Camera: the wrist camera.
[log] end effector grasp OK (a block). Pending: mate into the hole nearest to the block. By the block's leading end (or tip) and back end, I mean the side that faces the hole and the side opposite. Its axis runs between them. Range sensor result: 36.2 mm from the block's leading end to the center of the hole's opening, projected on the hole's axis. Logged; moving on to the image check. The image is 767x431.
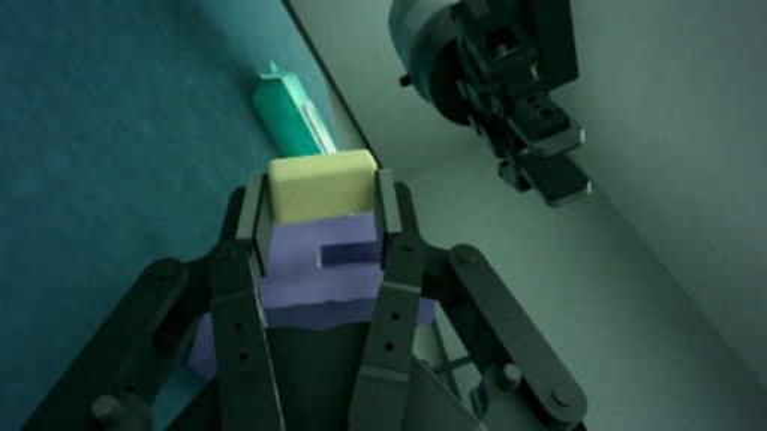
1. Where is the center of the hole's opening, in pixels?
(362, 253)
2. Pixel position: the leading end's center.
(324, 211)
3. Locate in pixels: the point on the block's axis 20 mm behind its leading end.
(321, 170)
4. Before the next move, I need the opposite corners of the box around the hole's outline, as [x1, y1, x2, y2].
[318, 238, 409, 269]
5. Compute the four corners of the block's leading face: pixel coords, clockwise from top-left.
(273, 209), (366, 195), (375, 212), (276, 228)
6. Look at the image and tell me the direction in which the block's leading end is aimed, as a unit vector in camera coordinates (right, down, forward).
[-0.02, 0.82, 0.57]
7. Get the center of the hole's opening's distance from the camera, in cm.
20.9 cm
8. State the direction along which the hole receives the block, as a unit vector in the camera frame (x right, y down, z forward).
[0.00, 0.80, 0.60]
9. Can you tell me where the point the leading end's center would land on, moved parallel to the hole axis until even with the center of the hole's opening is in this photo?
(330, 270)
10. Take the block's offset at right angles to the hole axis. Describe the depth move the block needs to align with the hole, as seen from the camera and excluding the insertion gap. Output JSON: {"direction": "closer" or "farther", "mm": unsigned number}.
{"direction": "farther", "mm": 10.5}
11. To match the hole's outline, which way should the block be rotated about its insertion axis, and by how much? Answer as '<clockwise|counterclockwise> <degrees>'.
clockwise 10
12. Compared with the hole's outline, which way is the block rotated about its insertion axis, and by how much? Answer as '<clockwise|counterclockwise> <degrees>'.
counterclockwise 10
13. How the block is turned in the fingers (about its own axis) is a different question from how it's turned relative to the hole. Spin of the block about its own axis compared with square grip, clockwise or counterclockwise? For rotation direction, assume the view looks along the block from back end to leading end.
counterclockwise
